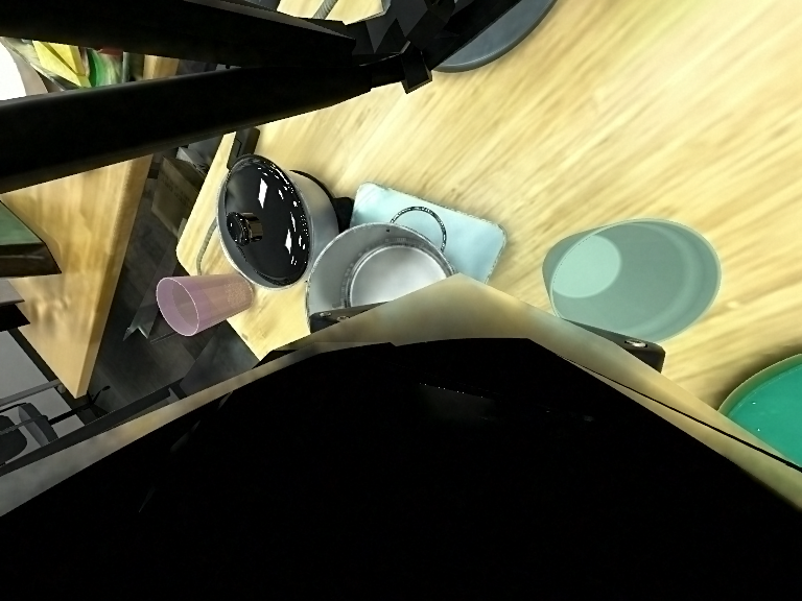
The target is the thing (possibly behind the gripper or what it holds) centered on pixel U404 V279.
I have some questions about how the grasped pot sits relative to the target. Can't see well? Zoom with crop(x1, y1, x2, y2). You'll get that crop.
crop(250, 140, 570, 460)
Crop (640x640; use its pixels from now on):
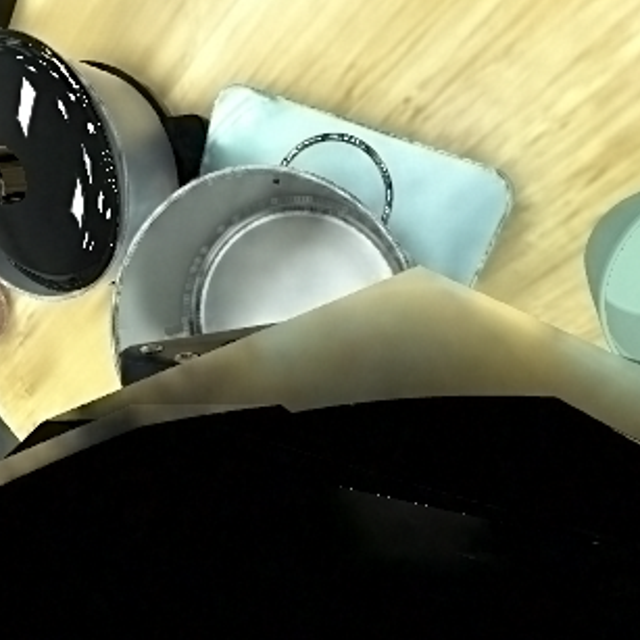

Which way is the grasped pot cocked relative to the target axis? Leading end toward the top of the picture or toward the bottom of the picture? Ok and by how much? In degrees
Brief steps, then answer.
Leading end at [296, 318]
10 mm back along its center line: [291, 321]
If it were straight, that would be at [289, 324]
The difference has a component of 3.4 px toward the top of the picture
At about 2.1 px/mm, that's 3.4 / 2.1 = 1.6 mm
Its rear end leans asin(1.6 / 10) = 9° that way, so its leading end points toward the bottom of the picture
=> 9° down

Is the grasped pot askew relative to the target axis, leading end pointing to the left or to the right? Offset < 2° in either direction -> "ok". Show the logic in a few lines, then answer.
Leading end at [296, 318]
10 mm back along its center line: [291, 321]
If it were straight, that would be at [289, 324]
The difference has a component of 1.9 px to the right
At about 2.07 px/mm, that's 1.9 / 2.07 = 0.9 mm
Its rear end leans asin(0.9 / 10) = 5° that way, so its leading end points to the left
=> left

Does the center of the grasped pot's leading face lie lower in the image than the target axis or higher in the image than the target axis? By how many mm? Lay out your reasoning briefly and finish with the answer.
Leading end at [296, 318], target at [308, 278]
Gap along the axis ≈ 20.5 mm
Pushed straight on, it lands at [310, 307]
Its miss has a component of 28.3 px toward the bottom of the picture
Scale that way ≈ 1.92 px/mm
Offset = 28.3 / 1.92 = 14.7 mm
=> 14.7 mm lower
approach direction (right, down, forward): [0.34, -0.28, 0.90]
